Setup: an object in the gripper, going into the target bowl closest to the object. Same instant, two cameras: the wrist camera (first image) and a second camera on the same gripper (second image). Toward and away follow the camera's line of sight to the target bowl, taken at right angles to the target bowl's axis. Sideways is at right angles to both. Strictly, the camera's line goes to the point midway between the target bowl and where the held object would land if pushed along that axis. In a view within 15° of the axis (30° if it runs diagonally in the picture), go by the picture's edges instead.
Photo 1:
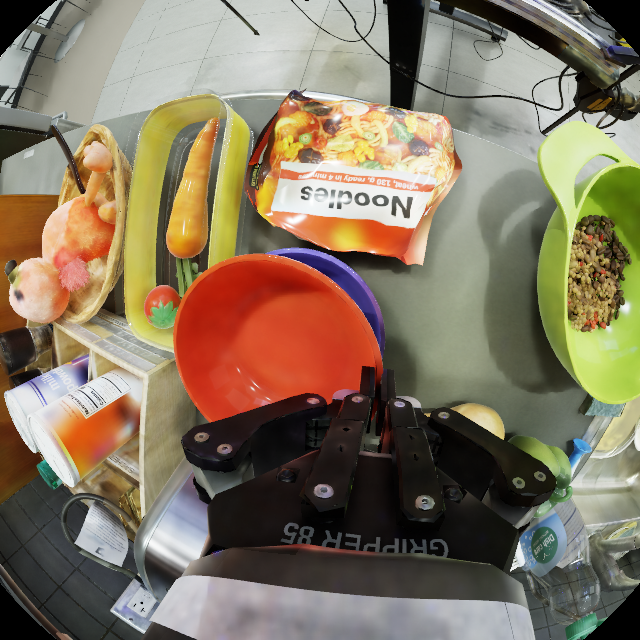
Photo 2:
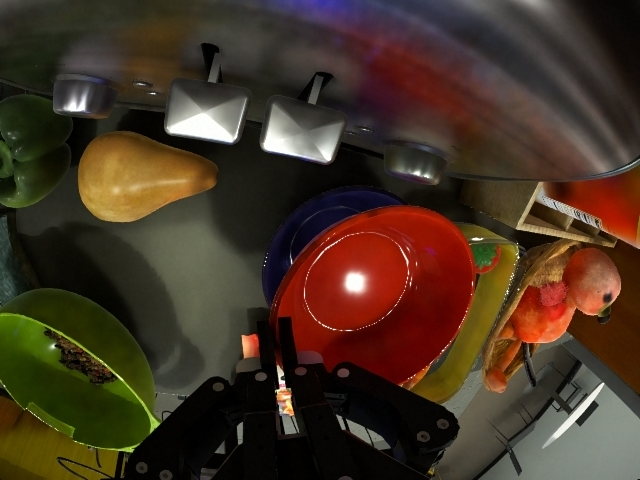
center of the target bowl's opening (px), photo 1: (294, 338)
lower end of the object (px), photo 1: (289, 345)
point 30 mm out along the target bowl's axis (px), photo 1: (282, 351)
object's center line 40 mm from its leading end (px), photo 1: (267, 368)
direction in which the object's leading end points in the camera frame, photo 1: [0.24, -0.29, 0.93]
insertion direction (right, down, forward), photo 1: [0.21, -0.24, 0.95]
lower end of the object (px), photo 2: (359, 284)
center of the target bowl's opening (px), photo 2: (352, 275)
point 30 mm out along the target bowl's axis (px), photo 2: (366, 295)
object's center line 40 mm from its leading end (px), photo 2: (381, 313)
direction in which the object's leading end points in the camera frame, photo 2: [-0.25, -0.33, 0.91]
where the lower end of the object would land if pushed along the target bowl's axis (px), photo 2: (352, 274)
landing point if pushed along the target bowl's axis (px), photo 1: (295, 338)

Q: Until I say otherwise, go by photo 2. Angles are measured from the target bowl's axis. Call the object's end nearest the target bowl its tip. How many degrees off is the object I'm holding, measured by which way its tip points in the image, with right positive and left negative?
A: -2.3°

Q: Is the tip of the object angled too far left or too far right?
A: Too far left

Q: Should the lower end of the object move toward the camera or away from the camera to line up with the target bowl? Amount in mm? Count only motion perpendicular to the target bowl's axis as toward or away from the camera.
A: away, 0.5 mm

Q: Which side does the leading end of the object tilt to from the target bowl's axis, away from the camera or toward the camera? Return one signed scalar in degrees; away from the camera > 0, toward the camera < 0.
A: 1.6

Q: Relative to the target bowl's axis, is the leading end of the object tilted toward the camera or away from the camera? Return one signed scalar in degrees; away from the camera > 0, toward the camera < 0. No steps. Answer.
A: 1.6

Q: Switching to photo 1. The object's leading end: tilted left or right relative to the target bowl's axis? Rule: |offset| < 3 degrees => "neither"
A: neither

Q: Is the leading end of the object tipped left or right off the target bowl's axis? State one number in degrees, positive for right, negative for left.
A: 1.2
